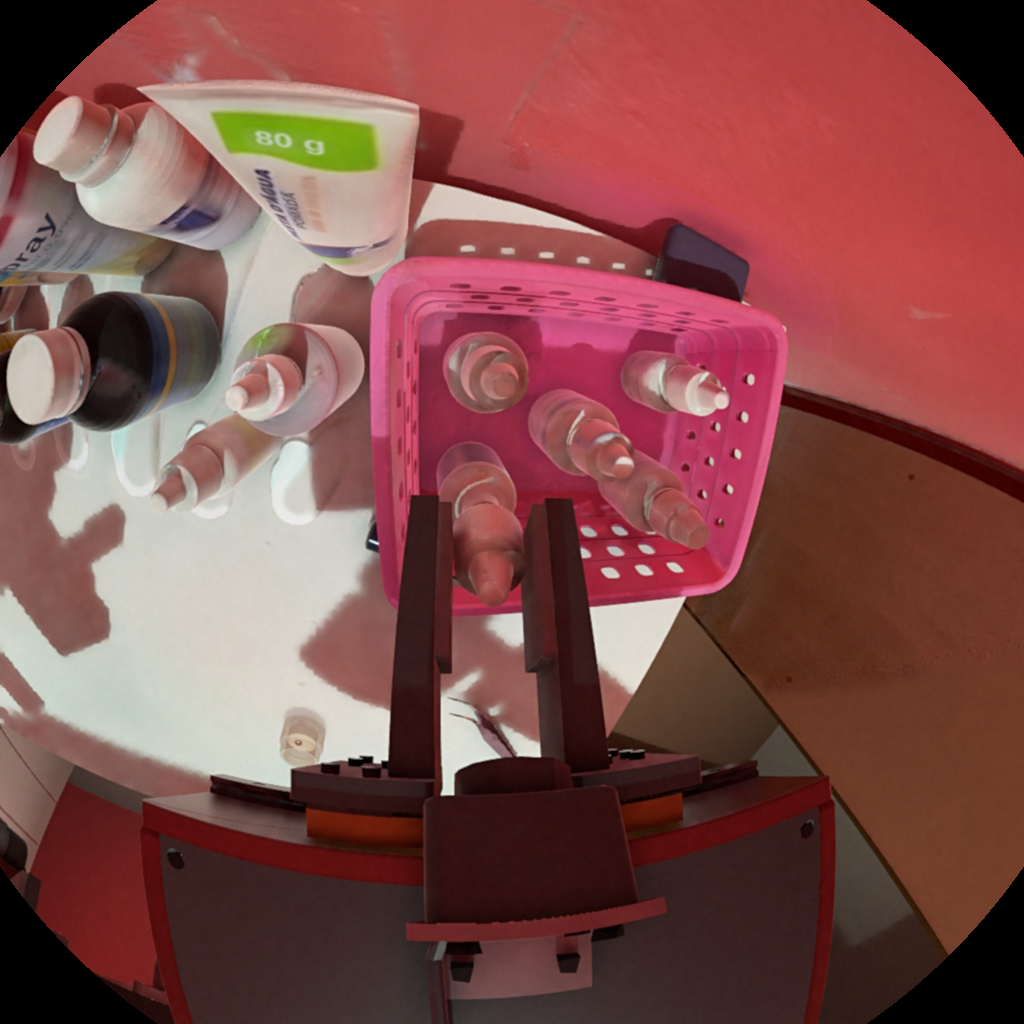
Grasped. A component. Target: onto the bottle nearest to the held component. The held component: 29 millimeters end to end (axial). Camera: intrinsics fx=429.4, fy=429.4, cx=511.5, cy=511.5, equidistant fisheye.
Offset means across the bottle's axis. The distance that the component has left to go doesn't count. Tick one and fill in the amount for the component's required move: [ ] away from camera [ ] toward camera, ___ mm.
Away from camera, 8.4 mm
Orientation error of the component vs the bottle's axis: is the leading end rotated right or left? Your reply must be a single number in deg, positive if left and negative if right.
-4.6
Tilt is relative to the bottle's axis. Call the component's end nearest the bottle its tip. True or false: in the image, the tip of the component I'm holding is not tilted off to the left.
True
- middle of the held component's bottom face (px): [486, 535]
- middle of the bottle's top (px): [483, 519]
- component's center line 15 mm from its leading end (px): [489, 563]
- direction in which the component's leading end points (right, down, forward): [-0.10, -0.41, 0.91]
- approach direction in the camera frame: [-0.18, -0.40, 0.90]
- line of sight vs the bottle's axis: 25.6°
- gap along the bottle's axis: 28.3 mm
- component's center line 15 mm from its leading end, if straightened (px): [494, 562]
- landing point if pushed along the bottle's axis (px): [475, 498]
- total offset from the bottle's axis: 8.4 mm
